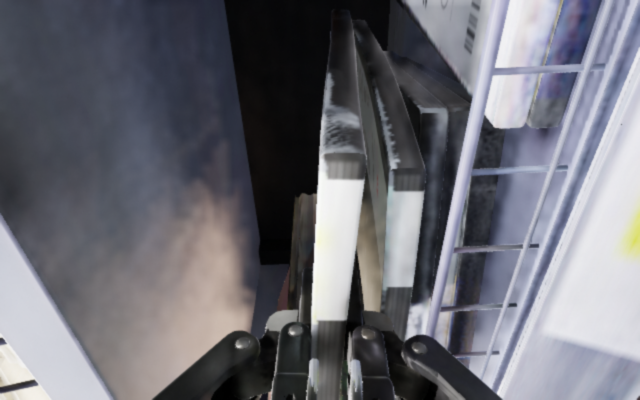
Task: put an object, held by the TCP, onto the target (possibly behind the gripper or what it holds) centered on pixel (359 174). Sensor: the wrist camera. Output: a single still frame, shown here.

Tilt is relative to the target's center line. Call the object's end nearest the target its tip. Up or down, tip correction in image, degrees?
Up 5°
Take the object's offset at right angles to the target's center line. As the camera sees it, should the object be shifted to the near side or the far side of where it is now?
the far side
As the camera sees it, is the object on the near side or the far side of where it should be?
the near side
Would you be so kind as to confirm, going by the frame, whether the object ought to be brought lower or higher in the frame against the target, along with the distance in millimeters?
Higher, 5 mm
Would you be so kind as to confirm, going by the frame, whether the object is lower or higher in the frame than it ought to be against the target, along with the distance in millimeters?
Lower, 5 mm
